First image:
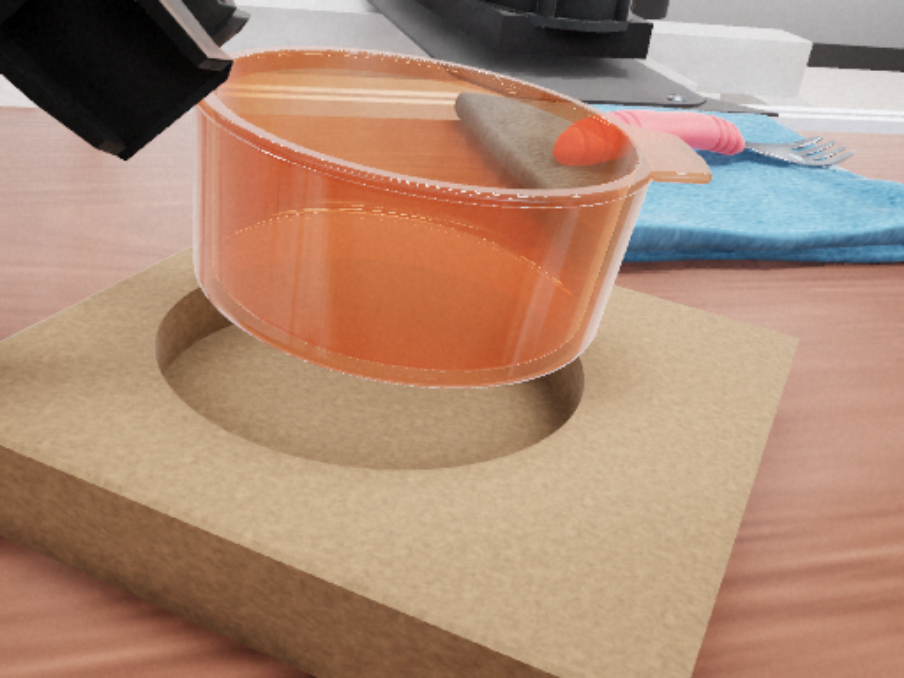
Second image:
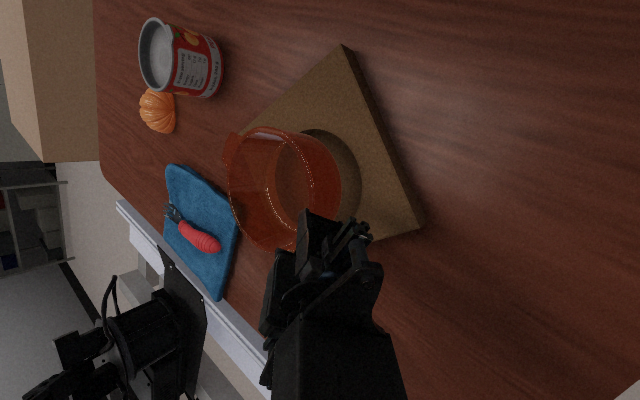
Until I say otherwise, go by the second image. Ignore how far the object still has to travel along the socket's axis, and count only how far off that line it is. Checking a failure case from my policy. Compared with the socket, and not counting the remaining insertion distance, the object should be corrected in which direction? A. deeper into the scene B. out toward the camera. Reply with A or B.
B
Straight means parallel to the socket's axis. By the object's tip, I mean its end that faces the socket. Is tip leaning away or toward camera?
toward
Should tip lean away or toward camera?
away
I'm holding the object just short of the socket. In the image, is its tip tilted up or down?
Down
